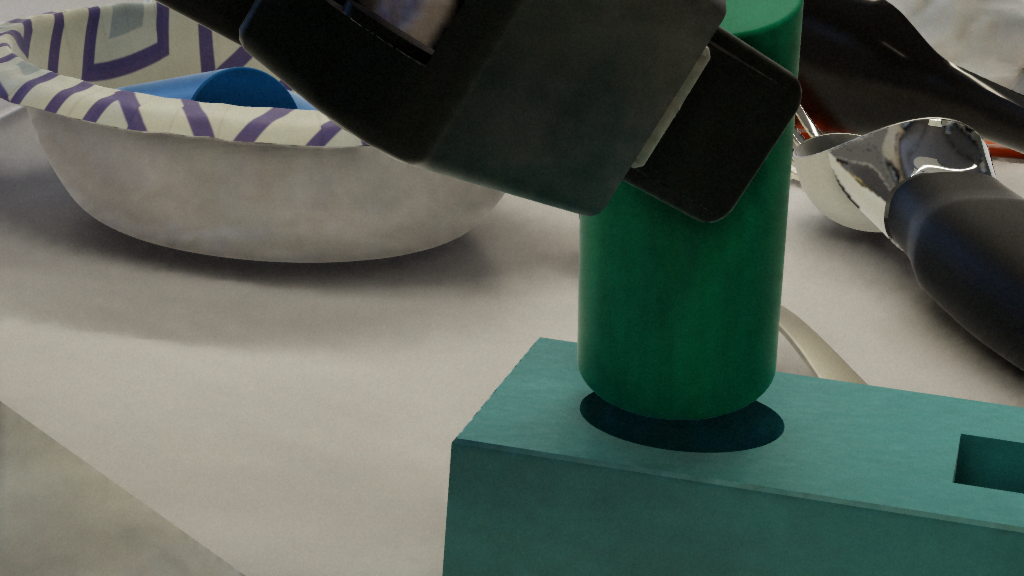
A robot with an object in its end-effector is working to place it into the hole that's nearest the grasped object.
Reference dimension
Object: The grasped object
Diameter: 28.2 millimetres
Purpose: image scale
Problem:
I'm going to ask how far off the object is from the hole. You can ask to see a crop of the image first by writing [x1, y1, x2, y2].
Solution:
[550, 120, 910, 480]
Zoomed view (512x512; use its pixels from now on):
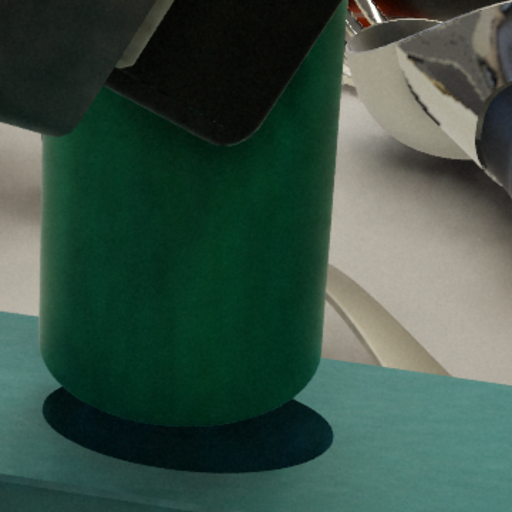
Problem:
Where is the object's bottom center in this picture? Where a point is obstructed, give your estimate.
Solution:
(179, 346)
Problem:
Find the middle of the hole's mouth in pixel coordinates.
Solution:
(187, 420)
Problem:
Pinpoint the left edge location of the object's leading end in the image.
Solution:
(38, 337)
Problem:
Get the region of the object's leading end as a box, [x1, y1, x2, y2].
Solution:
[38, 270, 320, 429]
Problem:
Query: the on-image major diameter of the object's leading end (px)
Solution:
282 px
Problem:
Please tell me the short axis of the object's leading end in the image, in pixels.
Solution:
158 px
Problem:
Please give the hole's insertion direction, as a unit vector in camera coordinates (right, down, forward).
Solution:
[-0.07, 0.96, 0.28]
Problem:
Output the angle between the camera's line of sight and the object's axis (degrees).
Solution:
56°
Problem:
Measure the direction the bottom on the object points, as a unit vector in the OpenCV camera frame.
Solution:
[0.00, 0.84, 0.54]
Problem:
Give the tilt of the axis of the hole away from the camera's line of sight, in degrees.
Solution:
71°
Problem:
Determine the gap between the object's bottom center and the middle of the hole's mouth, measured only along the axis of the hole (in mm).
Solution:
6.8 mm
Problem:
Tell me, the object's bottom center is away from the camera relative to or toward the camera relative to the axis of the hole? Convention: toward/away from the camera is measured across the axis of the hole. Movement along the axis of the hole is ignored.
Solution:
Away
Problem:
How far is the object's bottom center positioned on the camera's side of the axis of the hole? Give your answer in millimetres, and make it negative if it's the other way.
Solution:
-2.5
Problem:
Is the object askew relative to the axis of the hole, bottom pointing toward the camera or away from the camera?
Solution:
Away
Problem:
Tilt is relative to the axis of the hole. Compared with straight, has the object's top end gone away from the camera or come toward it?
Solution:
Toward
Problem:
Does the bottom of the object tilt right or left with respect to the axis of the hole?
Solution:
Right
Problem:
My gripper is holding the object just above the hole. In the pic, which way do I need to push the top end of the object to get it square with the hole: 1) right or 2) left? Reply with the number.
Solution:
1
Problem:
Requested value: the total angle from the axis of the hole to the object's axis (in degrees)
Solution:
16°
